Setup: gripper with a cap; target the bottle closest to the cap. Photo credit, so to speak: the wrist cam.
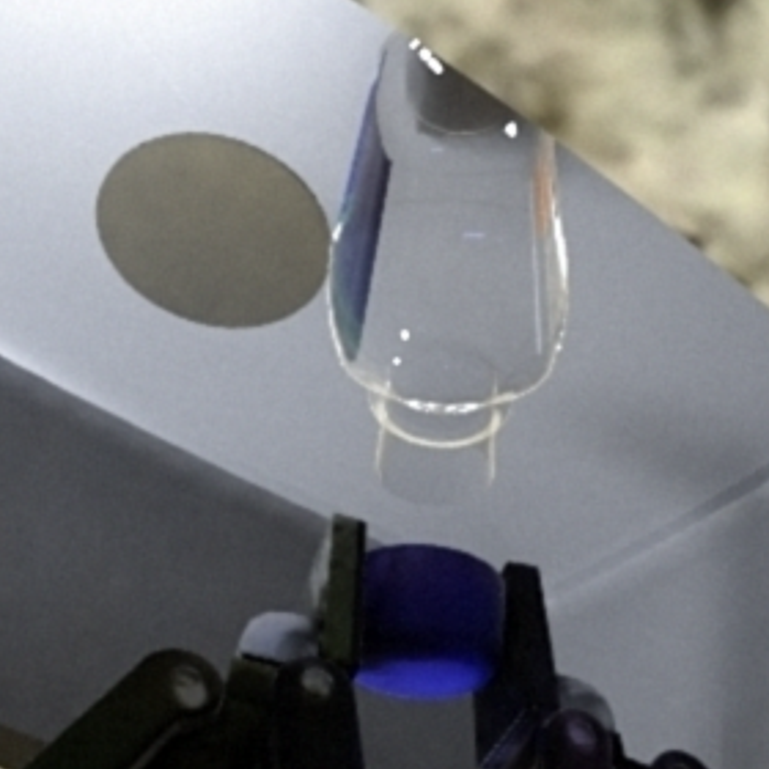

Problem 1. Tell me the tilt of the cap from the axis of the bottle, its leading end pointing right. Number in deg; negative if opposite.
0
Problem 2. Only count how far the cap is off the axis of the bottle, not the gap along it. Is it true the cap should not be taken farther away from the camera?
No
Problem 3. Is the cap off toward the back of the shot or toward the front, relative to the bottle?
Toward the front
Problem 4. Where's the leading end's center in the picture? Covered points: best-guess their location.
[424, 583]
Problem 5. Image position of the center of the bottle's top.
[439, 408]
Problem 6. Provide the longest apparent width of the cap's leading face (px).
160 px
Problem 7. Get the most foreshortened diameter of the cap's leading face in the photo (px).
76 px
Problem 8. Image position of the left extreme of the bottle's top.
[373, 402]
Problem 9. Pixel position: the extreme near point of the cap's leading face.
[428, 542]
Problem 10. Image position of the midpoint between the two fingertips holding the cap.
[417, 572]
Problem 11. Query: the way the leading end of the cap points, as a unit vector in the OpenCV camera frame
[0.13, -0.69, 0.71]
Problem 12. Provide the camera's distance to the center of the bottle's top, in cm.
19.2 cm
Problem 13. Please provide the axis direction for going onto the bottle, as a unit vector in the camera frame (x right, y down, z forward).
[0.13, -0.69, 0.71]
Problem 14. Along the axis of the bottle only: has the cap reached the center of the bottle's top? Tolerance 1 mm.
No
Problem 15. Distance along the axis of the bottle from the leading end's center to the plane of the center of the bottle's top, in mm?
46.8 mm
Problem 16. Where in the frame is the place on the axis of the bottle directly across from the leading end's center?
[423, 589]
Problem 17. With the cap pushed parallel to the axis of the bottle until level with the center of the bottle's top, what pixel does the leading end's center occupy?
[440, 400]
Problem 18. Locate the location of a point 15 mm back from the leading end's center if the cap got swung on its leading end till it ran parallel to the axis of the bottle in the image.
[417, 653]
